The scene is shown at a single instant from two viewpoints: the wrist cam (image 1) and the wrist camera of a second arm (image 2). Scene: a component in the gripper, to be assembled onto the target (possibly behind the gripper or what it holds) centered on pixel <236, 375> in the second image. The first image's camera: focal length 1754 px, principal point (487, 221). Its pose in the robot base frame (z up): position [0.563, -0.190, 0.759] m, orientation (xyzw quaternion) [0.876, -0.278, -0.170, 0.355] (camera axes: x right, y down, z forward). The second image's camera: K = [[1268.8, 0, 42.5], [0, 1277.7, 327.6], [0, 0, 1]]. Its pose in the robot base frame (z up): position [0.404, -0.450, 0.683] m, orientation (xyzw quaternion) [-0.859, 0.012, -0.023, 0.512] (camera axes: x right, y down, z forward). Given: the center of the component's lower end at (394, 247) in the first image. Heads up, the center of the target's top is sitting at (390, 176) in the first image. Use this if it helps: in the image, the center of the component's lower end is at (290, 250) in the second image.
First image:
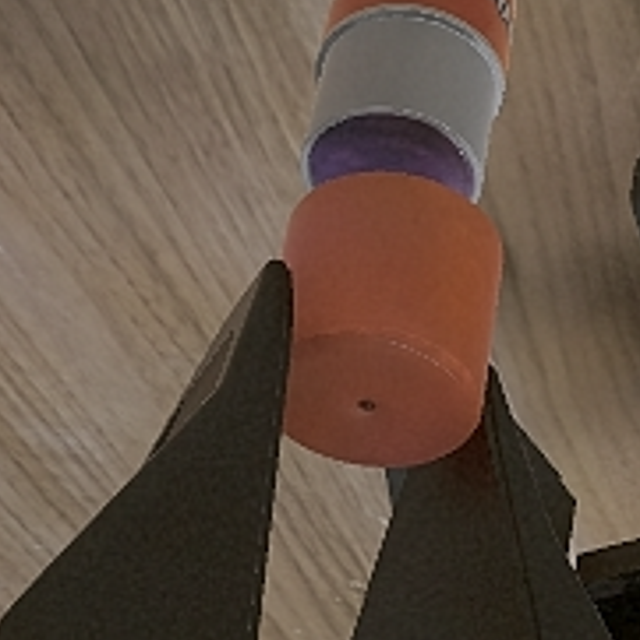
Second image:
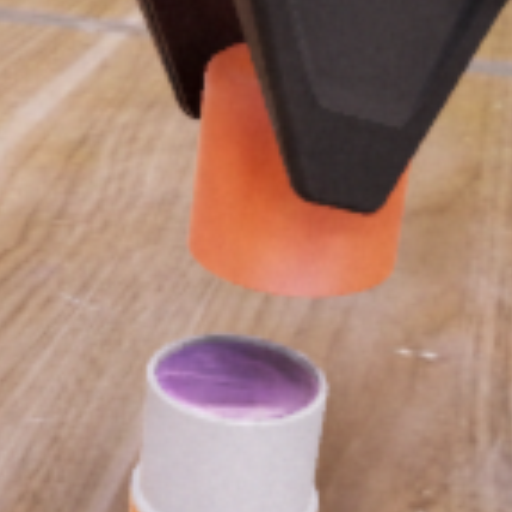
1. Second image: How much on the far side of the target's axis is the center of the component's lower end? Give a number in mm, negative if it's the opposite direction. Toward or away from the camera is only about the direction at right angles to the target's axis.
4

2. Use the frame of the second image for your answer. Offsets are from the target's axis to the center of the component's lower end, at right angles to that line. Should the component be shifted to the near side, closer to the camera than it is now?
Yes
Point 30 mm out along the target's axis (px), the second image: (260, 168)
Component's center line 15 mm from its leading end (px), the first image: (378, 340)
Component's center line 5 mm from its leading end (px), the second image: (294, 215)
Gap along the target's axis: 18 mm
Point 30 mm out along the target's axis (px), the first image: (356, 348)
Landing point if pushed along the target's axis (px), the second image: (275, 367)
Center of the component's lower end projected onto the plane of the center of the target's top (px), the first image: (413, 149)
